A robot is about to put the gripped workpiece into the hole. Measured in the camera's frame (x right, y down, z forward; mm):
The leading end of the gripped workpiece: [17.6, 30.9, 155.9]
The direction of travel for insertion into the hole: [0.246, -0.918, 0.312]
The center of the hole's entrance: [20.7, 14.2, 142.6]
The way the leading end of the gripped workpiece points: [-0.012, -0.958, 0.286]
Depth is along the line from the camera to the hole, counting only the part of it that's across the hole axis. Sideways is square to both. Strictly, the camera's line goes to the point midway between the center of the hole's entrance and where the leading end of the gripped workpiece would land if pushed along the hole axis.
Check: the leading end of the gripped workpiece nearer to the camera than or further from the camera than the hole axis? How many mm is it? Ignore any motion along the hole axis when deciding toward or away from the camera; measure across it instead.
Further, 17.8 mm
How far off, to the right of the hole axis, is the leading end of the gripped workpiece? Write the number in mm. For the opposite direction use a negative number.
-1.5
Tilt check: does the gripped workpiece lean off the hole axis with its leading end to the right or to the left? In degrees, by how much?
Left, 15°
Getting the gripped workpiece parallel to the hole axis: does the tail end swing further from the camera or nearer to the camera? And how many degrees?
Nearer, 3°
